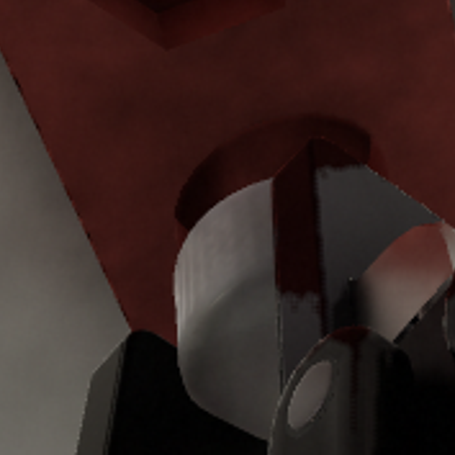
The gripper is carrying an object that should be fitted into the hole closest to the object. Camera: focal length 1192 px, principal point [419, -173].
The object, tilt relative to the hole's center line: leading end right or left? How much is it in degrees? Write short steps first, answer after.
Leading end at [292, 271]
10 mm back along its center line: [301, 335]
If it were straight, that would be at [314, 338]
The difference has a component of 10.9 px left
At about 9.32 px/mm, that's 10.9 / 9.32 = 1.2 mm
Its tail end leans asin(1.2 / 10) = 7° that way, so its leading end points right
Answer: 7° right

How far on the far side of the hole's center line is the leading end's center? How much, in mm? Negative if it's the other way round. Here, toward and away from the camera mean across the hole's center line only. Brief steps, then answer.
Leading end at [292, 271], hole at [284, 203]
Gap along the axis ≈ 15.5 mm
Pushed straight in, it lands at [261, 182]
Its miss has a component of 28.5 px to the near side
Scale that way ≈ 5.61 px/mm
Offset = 28.5 / 5.61 = 5.1 mm
Answer: -5.1

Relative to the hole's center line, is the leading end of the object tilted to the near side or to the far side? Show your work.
Leading end at [292, 271]
10 mm back along its center line: [301, 335]
If it were straight, that would be at [314, 338]
The difference has a component of 7.6 px to the near side
At about 6.03 px/mm, that's 7.6 / 6.03 = 1.3 mm
Its tail end leans asin(1.3 / 10) = 7° that way, so its leading end points to the far side
Answer: Far side
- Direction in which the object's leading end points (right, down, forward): [-0.20, -0.36, 0.91]
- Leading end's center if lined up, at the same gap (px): [316, 293]
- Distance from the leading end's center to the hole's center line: 5.4 mm
